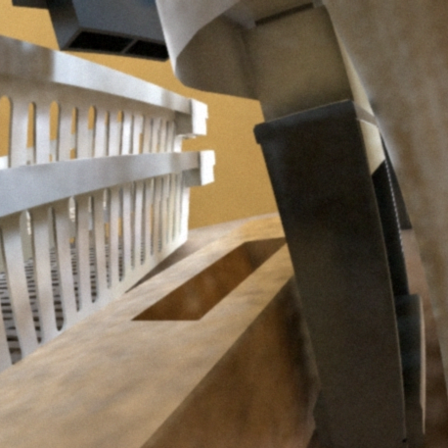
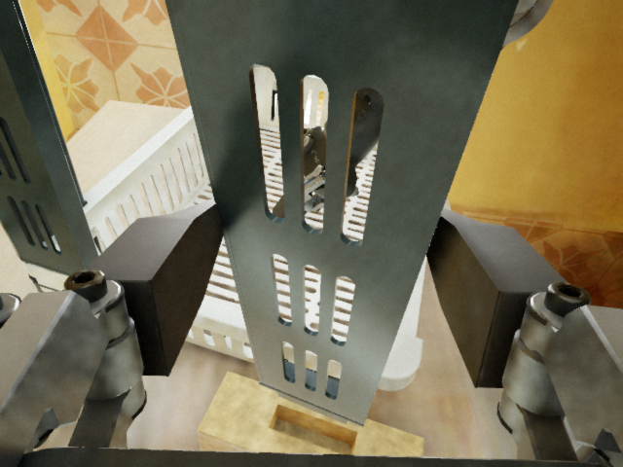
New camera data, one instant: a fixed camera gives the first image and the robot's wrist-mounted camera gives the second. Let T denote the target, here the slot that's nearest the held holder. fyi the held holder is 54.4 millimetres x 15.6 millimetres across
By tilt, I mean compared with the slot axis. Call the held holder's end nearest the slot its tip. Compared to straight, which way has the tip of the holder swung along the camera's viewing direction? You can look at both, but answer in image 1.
Toward the camera
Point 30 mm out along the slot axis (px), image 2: (318, 408)
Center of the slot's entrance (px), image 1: (228, 269)
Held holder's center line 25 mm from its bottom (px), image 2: (315, 385)
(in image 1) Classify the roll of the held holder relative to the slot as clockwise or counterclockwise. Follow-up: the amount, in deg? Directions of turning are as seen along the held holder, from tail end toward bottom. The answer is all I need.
4° clockwise
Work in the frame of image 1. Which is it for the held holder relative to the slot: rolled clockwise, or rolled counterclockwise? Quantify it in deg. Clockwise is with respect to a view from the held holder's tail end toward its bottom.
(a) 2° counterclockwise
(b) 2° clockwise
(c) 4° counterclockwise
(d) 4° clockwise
d
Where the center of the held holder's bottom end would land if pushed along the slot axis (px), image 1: (185, 272)
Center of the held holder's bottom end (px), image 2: (315, 402)
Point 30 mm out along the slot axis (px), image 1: (198, 148)
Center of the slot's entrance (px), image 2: (313, 430)
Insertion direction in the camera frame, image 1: [0.22, 0.93, 0.30]
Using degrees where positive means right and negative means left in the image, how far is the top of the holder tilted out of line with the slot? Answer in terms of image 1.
-8°
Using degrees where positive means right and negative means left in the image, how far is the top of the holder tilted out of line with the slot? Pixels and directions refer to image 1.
-8°
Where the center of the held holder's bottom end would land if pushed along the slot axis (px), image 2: (304, 451)
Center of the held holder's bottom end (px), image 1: (129, 46)
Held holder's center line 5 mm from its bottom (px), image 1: (123, 32)
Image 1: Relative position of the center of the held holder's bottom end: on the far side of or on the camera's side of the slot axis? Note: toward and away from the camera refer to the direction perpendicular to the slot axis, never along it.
Far side
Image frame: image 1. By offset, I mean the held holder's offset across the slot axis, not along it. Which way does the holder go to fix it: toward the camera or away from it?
Toward the camera, 9.3 mm.
